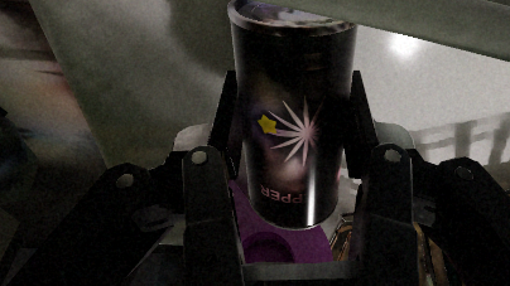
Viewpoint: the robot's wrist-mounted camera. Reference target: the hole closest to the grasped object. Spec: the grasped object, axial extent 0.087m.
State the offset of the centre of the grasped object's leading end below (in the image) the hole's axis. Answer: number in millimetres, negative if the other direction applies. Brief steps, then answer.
Leading end at (293, 190), hole at (264, 264)
Gap along the axis ≈ 95.4 mm
Pushed straight in, it lands at (293, 243)
Its miss has a component of 21.4 px toward the top of the picture
Scale that way ≈ 1.54 px/mm
Offset = 21.4 / 1.54 = 13.9 mm
Answer: -13.9
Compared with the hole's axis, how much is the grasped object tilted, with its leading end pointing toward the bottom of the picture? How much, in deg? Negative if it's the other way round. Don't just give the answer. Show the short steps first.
Leading end at (293, 190)
50 mm back along its center line: (293, 102)
If it were straight, that would be at (292, 132)
The difference has a component of 34.7 px toward the top of the picture
At about 2.23 px/mm, that's 34.7 / 2.23 = 15.6 mm
Its tail end leans asin(15.6 / 50) = 18° that way, so its leading end points toward the bottom of the picture
Answer: 18
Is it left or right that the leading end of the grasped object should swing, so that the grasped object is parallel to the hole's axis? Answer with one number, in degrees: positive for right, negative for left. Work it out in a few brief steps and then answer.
Leading end at (293, 190)
50 mm back along its center line: (293, 102)
If it were straight, that would be at (292, 132)
The difference has a component of 0.8 px right
At about 2.75 px/mm, that's 0.8 / 2.75 = 0.3 mm
Its tail end leans asin(0.3 / 50) = 0° that way
Answer: 0
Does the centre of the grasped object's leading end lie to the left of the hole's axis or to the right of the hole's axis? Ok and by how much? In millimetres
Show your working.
Leading end at (293, 190), hole at (264, 264)
Gap along the axis ≈ 95.4 mm
Pushed straight in, it lands at (293, 243)
Its miss has a component of 28.8 px right
Scale that way ≈ 1.43 px/mm
Offset = 28.8 / 1.43 = 20.1 mm
Answer: Right, 20.1 mm
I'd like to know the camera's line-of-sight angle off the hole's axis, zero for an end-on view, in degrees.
12 degrees
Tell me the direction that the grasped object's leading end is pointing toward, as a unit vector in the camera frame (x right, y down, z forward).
[0.00, 0.83, 0.56]
